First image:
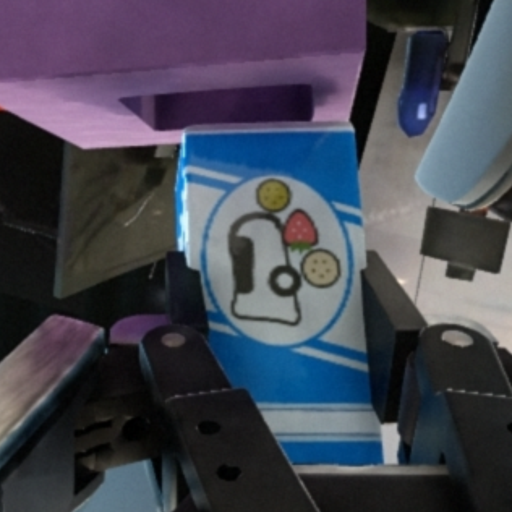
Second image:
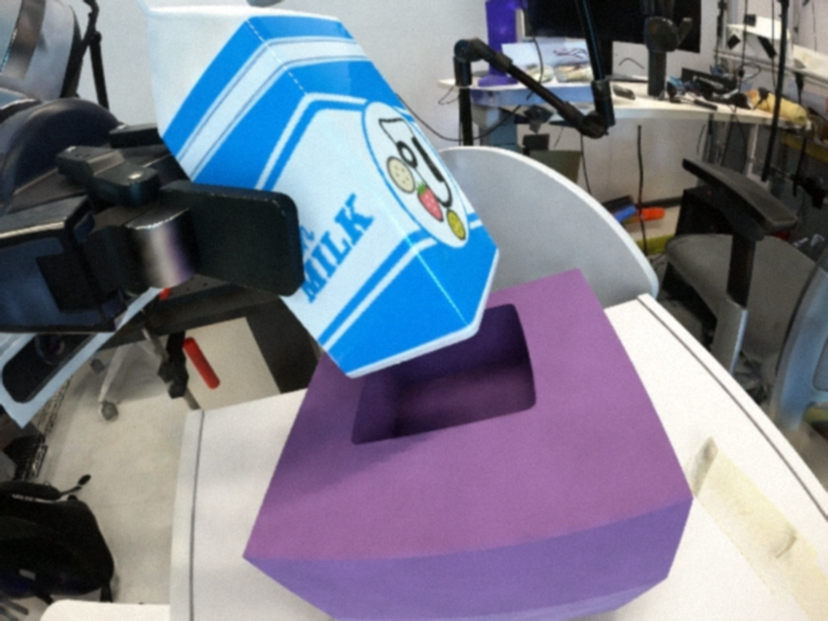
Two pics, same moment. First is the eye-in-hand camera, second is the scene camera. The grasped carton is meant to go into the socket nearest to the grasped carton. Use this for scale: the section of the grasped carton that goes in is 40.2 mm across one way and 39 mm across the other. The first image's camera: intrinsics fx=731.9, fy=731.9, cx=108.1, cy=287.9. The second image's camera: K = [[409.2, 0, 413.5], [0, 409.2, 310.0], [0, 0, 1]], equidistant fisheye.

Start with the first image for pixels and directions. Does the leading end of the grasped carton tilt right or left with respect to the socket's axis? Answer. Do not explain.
left
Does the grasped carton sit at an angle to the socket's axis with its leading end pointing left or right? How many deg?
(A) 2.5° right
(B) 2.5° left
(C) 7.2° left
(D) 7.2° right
B
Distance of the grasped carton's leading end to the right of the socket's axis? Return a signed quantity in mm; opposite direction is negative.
7.8
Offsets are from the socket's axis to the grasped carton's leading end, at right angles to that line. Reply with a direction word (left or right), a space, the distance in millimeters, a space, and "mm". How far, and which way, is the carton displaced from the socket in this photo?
right 7.8 mm
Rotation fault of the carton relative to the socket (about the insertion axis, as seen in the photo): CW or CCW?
CW
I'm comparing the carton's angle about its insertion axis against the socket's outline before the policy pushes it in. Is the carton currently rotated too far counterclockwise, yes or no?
No.
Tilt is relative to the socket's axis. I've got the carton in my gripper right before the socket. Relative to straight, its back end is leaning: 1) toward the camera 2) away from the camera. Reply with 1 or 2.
1
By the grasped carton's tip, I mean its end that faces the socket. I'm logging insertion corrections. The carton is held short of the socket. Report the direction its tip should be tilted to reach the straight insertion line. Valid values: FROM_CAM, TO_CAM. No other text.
TO_CAM
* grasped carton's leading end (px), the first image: [255, 153]
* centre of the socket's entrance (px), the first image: [223, 110]
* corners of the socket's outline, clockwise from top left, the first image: [114, 97], [315, 81], [314, 122], [155, 132]
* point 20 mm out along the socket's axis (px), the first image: [223, 190]
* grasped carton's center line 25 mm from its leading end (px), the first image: [261, 250]
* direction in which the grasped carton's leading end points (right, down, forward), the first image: [-0.01, -0.98, 0.21]
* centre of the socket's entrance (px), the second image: [441, 366]
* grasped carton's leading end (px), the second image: [429, 315]
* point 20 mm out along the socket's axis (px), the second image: [413, 302]
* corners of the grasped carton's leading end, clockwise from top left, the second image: [398, 301], [502, 254], [479, 337], [349, 382]
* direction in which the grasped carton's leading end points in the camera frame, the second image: [0.56, 0.76, 0.33]
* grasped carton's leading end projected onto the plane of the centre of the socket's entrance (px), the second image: [443, 348]
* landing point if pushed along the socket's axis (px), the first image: [255, 108]
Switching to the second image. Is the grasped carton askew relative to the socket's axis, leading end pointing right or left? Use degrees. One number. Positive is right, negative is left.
11.9
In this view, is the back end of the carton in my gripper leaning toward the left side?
Yes
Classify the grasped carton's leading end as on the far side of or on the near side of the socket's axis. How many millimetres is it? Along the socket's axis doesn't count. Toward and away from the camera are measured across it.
7.5 mm to the far side
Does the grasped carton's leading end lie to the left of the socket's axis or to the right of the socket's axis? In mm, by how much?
2.5 mm right
